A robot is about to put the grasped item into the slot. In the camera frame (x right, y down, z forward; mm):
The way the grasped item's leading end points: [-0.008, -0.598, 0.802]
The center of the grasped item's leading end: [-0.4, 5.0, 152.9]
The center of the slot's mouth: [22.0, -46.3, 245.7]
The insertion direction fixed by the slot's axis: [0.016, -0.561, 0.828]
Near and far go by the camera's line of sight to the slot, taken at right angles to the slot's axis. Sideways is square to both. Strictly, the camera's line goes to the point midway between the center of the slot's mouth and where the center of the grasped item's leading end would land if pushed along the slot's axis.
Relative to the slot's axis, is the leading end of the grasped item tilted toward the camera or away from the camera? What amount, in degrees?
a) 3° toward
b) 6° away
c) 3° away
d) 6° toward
a
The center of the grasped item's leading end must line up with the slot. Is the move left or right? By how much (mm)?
20 mm right
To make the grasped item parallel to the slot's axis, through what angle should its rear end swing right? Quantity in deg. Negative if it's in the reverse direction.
-1
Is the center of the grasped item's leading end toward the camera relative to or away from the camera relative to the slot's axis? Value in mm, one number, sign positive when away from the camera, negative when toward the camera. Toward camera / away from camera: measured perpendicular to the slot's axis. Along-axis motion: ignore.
-11
